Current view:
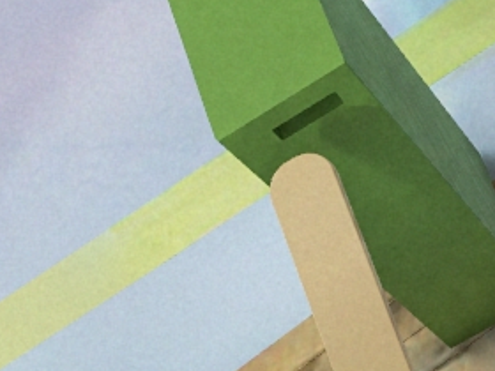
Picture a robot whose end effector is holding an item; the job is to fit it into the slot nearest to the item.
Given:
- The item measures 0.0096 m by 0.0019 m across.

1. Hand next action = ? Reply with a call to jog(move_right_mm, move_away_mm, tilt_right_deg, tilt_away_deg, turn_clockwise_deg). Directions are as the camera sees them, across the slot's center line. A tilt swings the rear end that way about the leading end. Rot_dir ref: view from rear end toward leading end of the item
jog(3.9, 8.9, 0, -11, -1)

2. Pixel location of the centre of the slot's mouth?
(308, 116)

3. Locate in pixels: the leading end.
(294, 160)

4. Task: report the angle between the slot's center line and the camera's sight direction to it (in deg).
50 degrees

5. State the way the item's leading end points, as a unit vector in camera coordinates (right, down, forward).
[-0.34, -0.90, 0.28]

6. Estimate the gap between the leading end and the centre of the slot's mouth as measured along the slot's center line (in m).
0.0136 m

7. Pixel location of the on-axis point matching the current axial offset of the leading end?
(335, 187)

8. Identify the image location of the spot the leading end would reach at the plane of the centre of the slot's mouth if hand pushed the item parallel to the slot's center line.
(267, 87)

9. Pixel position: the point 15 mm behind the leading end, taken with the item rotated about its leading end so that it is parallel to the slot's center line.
(327, 248)

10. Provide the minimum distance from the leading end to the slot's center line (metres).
0.0097 m
